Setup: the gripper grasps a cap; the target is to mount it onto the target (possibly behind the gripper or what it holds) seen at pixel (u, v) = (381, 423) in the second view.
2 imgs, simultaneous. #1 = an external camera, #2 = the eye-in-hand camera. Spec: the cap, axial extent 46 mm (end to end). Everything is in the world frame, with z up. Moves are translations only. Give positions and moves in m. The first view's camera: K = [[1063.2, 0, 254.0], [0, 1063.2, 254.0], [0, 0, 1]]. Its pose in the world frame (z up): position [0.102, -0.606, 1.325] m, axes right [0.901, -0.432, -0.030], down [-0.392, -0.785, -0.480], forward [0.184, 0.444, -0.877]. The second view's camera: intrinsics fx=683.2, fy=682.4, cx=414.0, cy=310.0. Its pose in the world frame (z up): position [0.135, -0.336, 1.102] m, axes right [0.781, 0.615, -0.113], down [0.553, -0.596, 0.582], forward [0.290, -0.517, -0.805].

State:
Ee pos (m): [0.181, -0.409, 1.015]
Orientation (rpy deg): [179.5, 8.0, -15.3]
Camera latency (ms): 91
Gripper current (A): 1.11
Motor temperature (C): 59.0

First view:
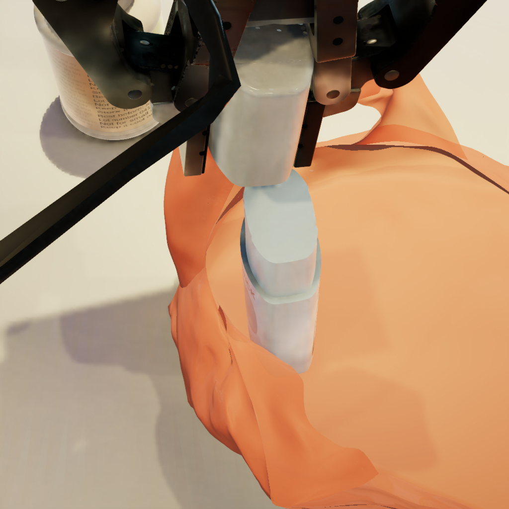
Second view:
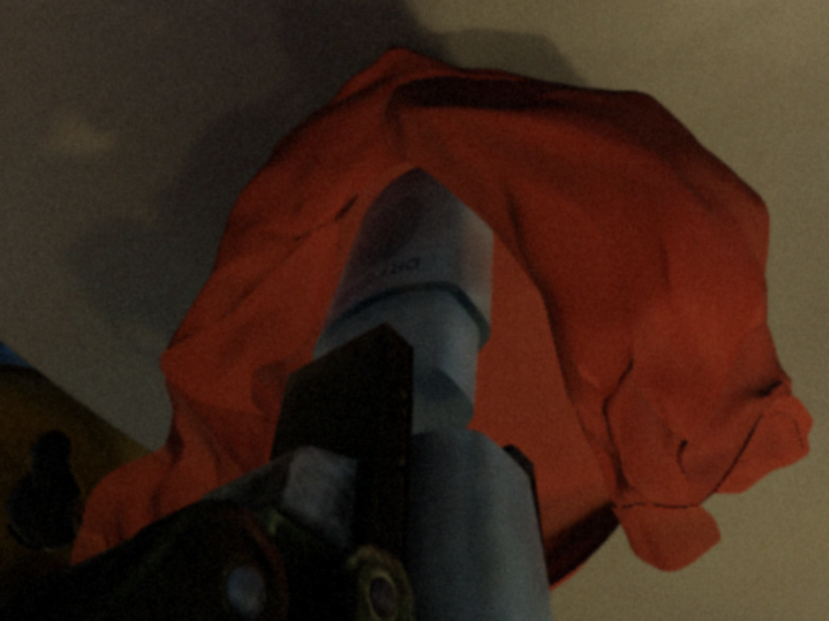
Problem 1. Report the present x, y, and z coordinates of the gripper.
[0.181, -0.409, 1.015]
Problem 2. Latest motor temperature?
59.0 C
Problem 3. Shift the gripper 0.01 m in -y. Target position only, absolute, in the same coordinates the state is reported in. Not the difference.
[0.181, -0.419, 1.015]
